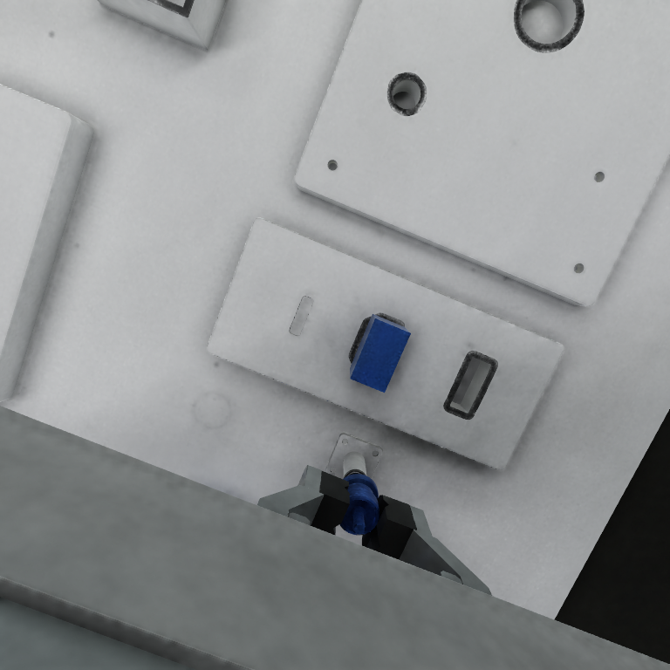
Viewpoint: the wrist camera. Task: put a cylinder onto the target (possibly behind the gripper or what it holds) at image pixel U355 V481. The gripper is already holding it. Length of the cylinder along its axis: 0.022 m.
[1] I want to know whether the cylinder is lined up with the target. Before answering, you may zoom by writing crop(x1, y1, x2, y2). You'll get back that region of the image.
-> crop(320, 450, 420, 550)
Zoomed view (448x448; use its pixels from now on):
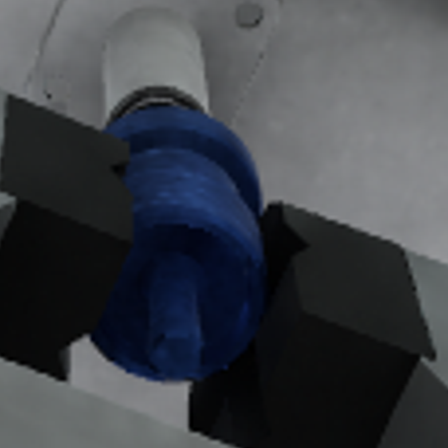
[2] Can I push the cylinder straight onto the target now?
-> Not yet. Move the cylinder 3 mm toward the viewer. Then push it straight on.
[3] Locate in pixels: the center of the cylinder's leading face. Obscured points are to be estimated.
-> (165, 190)
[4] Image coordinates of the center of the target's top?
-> (158, 140)
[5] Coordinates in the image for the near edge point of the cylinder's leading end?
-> (159, 101)
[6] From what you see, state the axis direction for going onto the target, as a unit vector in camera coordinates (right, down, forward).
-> [0.01, -0.15, 0.99]
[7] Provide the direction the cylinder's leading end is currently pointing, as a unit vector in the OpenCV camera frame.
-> [0.01, -0.15, 0.99]
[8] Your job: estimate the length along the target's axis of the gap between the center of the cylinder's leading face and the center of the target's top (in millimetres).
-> 1 mm
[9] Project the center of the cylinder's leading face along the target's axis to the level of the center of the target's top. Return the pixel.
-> (165, 180)
